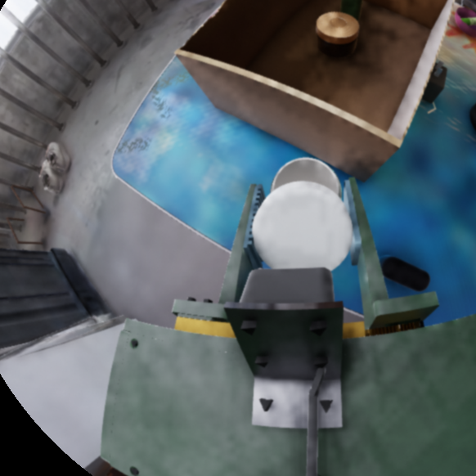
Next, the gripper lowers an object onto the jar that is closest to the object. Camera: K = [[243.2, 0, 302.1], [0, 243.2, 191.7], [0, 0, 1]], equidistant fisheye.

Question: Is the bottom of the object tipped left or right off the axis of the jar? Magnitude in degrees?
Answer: 0°
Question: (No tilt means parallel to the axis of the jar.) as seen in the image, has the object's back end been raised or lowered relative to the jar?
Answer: it's been lowered.
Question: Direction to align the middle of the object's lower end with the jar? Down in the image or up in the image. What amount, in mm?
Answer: 23.9 mm up
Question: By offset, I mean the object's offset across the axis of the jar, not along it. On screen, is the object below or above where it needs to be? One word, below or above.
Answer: below
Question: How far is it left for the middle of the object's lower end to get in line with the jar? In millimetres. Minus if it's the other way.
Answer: -0.4
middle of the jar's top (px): (305, 189)
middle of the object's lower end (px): (303, 225)
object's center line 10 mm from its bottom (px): (302, 233)
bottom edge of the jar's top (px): (305, 223)
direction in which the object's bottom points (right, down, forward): [0.04, -0.26, 0.96]
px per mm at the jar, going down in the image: 1.5
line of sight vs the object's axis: 23°
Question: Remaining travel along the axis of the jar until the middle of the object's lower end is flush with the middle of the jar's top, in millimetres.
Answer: Unclear when looking along the axis: about 16 to 33 mm. A side view would settle it.
